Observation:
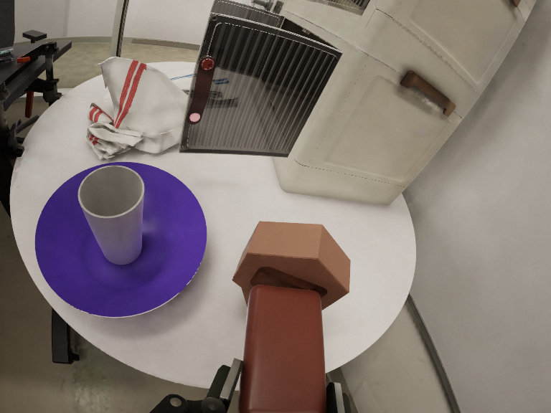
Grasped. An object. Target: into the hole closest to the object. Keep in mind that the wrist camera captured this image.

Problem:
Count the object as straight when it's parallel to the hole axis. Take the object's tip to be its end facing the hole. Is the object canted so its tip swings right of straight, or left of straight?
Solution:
Left
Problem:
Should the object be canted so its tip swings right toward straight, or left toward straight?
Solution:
Right
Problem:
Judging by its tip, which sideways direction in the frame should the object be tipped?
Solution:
Right
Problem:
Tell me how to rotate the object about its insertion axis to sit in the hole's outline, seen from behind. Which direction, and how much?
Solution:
Clockwise, 12 degrees
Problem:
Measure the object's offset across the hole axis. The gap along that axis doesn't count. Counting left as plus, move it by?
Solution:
-2.2 mm
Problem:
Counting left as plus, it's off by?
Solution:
2.2 mm
